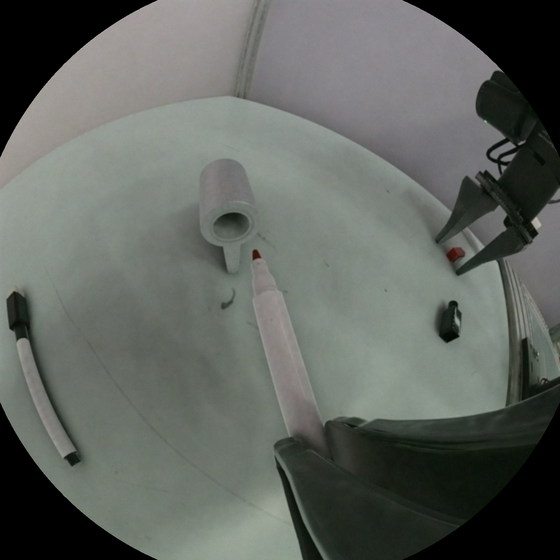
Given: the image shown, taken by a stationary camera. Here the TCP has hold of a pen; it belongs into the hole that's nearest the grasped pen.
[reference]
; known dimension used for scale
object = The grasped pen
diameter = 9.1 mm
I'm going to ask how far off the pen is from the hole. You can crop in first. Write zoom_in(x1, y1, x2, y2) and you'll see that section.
zoom_in(120, 170, 300, 350)
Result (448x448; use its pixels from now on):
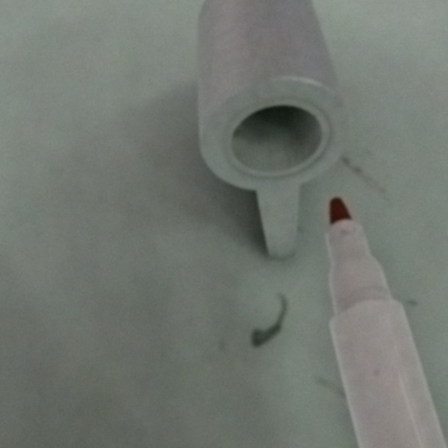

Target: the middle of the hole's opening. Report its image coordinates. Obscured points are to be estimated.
[277, 140]

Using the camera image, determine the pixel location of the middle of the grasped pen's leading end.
[335, 200]

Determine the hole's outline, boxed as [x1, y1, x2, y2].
[231, 105, 322, 172]

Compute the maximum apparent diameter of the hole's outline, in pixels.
92

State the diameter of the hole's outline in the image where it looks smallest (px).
65

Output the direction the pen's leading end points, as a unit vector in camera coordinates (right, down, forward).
[-0.27, -0.84, 0.47]

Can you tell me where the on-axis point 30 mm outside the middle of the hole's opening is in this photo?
[312, 308]

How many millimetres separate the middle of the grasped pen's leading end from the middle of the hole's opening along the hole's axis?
15.1 mm

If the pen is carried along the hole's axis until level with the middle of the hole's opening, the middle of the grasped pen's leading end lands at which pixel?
[315, 126]

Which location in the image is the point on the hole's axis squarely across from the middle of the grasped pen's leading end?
[291, 215]

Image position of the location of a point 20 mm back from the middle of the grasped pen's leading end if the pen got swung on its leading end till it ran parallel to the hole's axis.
[371, 329]

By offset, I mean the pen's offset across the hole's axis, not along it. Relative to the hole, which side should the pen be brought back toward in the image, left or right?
Left

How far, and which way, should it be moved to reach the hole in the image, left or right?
6.4 mm left

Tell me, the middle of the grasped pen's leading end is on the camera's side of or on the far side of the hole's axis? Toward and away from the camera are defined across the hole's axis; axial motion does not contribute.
Camera's side

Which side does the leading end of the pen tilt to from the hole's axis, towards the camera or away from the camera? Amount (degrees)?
0.3° towards

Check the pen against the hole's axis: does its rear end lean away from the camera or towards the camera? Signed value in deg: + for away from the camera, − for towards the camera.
0.3
